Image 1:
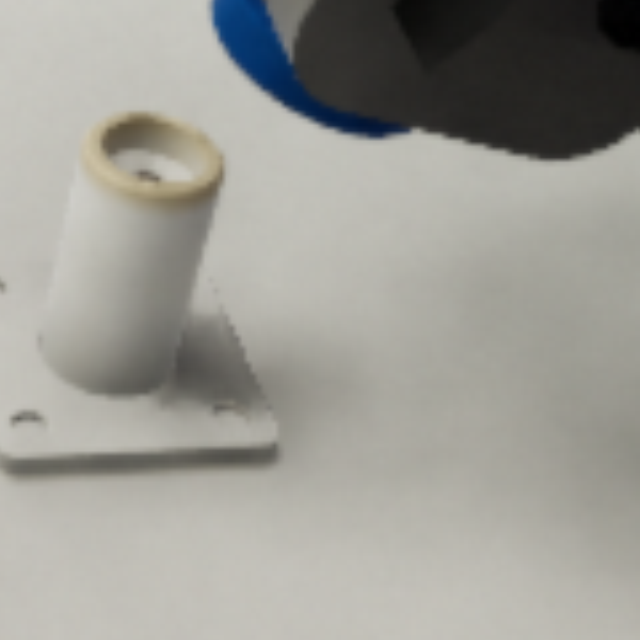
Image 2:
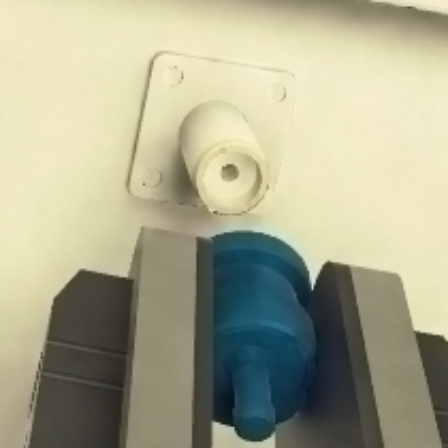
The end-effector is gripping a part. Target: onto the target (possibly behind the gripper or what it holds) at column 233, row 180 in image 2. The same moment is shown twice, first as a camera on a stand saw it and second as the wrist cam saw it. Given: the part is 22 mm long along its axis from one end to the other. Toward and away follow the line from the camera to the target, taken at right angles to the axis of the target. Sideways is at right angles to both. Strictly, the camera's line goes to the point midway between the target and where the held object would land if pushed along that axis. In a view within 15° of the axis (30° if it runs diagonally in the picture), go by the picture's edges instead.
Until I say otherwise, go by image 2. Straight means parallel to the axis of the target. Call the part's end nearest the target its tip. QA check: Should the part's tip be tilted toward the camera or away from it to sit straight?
The tip should be tilted 9° away from the camera.

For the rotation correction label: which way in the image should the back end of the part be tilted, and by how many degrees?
Right, 11°

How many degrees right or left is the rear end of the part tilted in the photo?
11° left.

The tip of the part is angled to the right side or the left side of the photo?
It is angled to the right side.

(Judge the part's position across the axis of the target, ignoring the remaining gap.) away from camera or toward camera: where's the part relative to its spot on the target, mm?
away from camera, 9.0 mm

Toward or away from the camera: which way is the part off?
Away from the camera

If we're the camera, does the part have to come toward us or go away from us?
toward us
